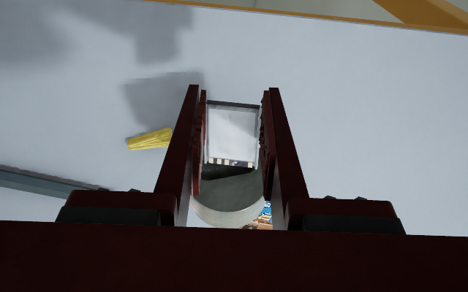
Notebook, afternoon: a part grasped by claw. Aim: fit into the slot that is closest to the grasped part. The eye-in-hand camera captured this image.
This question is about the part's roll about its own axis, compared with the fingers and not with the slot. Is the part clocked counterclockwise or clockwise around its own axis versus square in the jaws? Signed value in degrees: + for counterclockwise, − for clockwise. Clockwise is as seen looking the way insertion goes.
-7.8

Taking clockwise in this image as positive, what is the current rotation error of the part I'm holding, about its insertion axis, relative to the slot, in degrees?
+20.7°

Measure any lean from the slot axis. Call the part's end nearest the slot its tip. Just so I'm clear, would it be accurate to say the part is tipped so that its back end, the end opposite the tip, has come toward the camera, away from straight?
No

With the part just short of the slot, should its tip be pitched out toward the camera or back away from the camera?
Back away from the camera

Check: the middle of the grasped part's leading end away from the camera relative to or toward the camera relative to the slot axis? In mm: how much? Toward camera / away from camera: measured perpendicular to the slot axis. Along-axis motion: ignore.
0 mm

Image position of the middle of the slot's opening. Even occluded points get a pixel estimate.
(227, 171)

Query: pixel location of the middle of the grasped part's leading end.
(231, 164)

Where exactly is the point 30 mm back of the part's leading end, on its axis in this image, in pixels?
(232, 106)

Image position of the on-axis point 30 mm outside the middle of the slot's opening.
(227, 139)

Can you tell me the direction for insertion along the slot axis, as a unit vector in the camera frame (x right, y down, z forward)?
[-0.01, 0.48, 0.88]

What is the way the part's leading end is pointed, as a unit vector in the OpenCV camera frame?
[-0.03, 0.81, 0.59]

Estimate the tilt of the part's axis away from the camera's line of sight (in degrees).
51.7°

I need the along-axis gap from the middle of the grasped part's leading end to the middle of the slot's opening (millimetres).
8 mm

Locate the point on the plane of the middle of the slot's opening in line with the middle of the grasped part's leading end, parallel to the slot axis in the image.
(230, 172)
